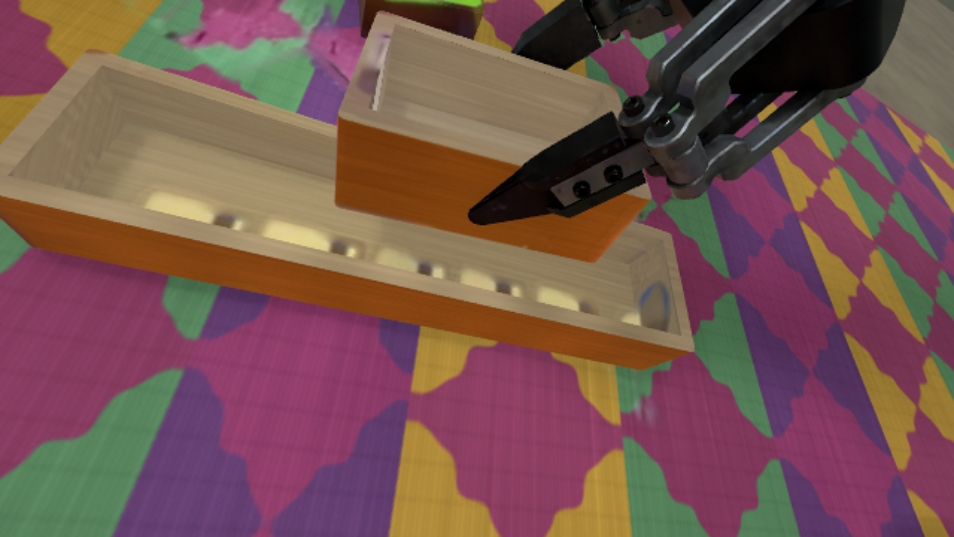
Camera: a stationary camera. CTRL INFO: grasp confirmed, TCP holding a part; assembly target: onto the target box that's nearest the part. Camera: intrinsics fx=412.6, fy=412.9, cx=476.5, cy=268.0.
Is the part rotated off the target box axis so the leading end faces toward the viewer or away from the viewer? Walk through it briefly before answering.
Leading end at [476, 175]
30 mm back along its center line: [498, 118]
If it were straight, that would be at [503, 126]
The difference has a component of 5.0 px away from the viewer
At about 1.63 px/mm, that's 5.0 / 1.63 = 3.1 mm
Its rear end leans asin(3.1 / 30) = 6° that way, so its leading end points toward the viewer
Answer: toward
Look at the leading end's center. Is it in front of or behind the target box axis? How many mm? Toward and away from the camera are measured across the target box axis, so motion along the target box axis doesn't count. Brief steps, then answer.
Leading end at [476, 175], target box at [427, 217]
Gap along the axis ≈ 22.7 mm
Pushed straight on, it lands at [460, 204]
Its miss has a component of 26.8 px away from the viewer
Scale that way ≈ 1.62 px/mm
Offset = 26.8 / 1.62 = 16.5 mm
Answer: 16.5 mm behind
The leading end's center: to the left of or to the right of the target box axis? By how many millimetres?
11.2 mm right
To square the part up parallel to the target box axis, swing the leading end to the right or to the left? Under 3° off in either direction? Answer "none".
left
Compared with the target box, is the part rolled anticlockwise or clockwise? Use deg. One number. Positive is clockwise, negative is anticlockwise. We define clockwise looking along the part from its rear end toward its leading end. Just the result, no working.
0
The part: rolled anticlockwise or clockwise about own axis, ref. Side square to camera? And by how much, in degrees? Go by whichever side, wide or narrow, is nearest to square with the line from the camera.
13° anticlockwise
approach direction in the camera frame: [-0.35, 0.45, 0.82]
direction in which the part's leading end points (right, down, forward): [-0.29, 0.57, 0.77]
